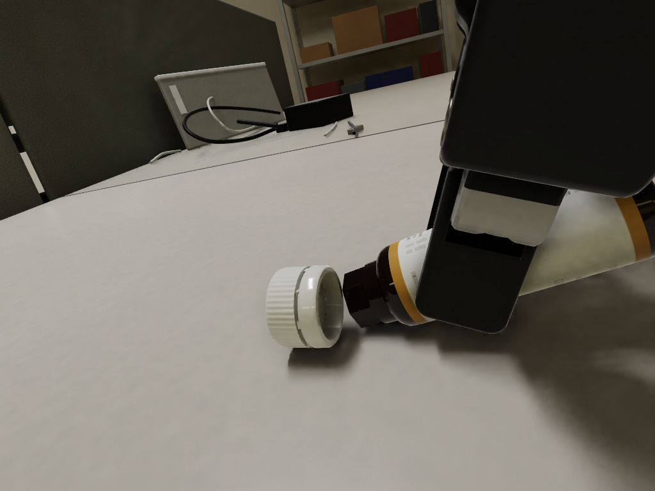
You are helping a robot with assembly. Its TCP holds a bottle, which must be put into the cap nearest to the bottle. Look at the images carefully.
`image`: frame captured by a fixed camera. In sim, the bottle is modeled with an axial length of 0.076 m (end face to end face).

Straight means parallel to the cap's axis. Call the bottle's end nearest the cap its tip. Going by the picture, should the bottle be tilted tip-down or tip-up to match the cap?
tip-up

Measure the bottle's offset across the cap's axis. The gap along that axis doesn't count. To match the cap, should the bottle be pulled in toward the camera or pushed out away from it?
Pulled in

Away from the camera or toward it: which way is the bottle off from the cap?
away

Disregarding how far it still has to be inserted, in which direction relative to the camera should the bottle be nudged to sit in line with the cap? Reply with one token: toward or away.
toward

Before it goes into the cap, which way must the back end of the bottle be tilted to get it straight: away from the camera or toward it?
The back end must be tilted 7° away from the camera.

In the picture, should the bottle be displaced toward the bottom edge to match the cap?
Yes

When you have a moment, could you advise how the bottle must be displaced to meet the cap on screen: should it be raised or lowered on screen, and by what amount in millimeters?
Lowered, 2 mm
